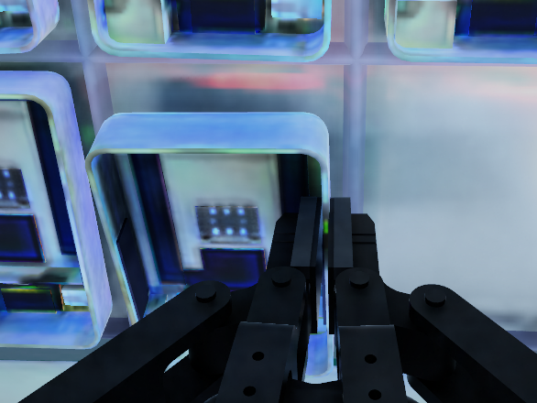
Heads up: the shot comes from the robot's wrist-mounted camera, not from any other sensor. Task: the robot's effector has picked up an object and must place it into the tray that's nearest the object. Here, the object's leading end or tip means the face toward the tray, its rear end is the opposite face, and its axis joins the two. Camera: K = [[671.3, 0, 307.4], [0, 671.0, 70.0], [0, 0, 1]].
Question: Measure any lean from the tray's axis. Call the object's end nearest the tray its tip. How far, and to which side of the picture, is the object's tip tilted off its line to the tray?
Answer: 2° to the left
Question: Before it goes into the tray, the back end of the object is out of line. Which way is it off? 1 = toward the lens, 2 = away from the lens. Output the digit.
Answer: 2
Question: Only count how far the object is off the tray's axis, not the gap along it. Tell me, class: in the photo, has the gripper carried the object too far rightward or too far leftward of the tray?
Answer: It has carried it too far rightward.
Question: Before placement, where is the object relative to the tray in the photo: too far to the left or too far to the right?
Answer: It's too far to the right.
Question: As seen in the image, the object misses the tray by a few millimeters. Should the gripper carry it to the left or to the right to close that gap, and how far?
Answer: To the left, 1.1 mm
